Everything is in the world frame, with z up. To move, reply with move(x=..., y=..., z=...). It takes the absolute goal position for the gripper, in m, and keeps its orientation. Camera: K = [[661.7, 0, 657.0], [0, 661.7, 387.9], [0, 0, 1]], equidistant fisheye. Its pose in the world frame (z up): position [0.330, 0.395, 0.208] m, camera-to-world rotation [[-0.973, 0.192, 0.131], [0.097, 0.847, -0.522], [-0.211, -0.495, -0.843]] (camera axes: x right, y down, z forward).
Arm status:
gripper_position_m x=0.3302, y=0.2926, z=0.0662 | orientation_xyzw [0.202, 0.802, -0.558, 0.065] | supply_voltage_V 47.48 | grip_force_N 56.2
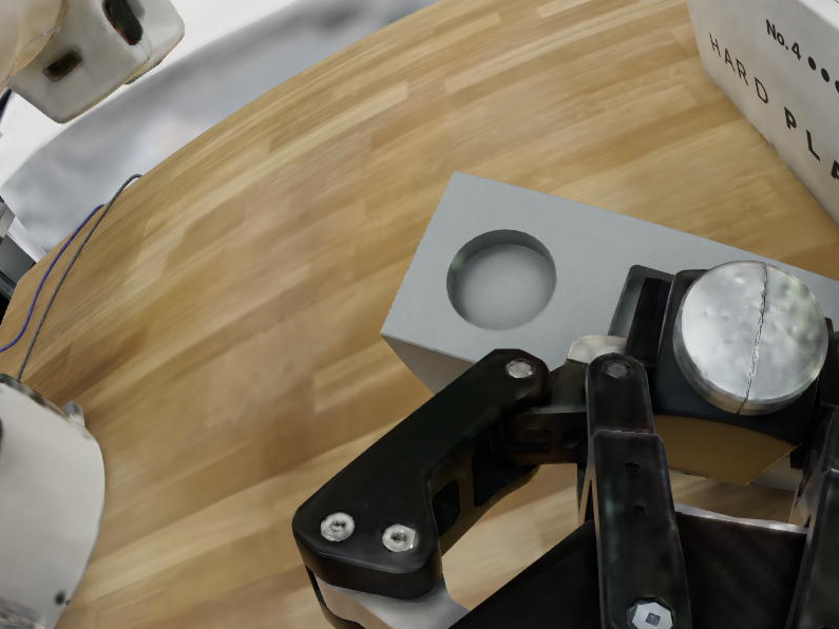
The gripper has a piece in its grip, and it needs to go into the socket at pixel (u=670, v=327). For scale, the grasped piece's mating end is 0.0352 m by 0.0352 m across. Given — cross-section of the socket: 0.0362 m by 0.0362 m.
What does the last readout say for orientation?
[0.202, 0.802, -0.558, 0.065]
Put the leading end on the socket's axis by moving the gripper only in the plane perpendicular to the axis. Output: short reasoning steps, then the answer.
Now at x=0.3302, y=0.2926, z=0.0662
Move by x=0.0026, y=-0.0301, z=0.0098
x: 0.3302 + 0.0026 = 0.3328
y: 0.2926 - 0.0301 = 0.2625
z: 0.0662 + 0.0098 = 0.0760
Answer: move(x=0.3328, y=0.2625, z=0.0760)
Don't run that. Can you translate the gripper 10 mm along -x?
move(x=0.3202, y=0.2926, z=0.0662)
